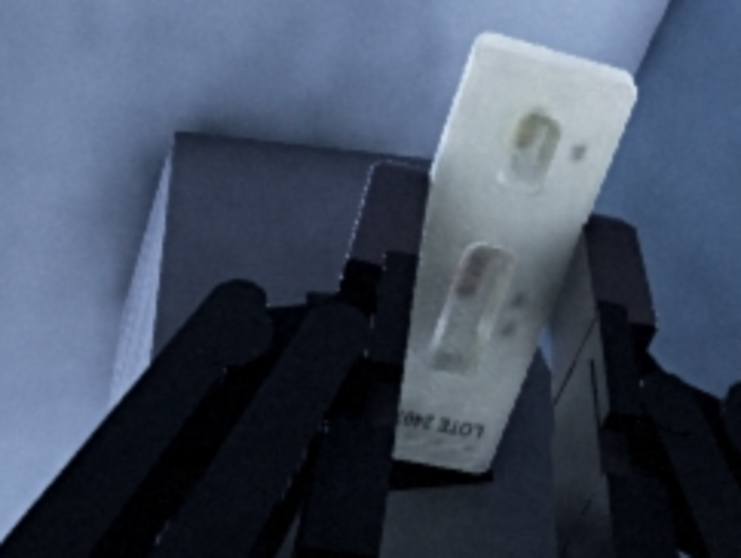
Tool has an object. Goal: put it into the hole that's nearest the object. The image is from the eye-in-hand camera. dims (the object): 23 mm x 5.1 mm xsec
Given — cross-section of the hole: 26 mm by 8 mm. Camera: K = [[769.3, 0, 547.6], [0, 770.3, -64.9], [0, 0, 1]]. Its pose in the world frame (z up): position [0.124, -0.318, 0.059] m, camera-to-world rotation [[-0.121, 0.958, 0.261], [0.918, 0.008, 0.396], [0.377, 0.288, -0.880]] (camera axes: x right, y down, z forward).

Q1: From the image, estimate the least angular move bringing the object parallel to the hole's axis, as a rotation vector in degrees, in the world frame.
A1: [-1, -3, -2]

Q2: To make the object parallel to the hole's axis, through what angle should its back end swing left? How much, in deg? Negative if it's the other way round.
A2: 0

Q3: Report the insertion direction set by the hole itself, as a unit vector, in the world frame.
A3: [0.97, -0.23, 0.00]

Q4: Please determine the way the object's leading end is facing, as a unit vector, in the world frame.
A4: [0.98, -0.20, -0.05]

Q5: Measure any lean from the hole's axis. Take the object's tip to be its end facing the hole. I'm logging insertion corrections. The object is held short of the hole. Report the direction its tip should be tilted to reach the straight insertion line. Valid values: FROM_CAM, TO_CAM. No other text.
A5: TO_CAM

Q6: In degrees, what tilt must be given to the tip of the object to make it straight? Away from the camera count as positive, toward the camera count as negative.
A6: -3°

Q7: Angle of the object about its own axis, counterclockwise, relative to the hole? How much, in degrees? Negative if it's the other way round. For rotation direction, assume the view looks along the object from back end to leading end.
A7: -17

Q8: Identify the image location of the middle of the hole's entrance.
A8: [412, 464]

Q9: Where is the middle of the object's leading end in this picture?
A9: [415, 449]

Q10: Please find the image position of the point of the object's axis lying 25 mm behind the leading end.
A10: [464, 317]

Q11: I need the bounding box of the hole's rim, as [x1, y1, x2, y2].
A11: [326, 437, 495, 496]

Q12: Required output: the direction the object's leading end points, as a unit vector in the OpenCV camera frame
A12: [-0.32, 0.92, 0.22]

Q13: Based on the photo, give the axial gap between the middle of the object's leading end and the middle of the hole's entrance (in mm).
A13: 2.8

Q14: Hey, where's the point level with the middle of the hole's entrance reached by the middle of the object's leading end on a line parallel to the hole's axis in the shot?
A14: [409, 464]
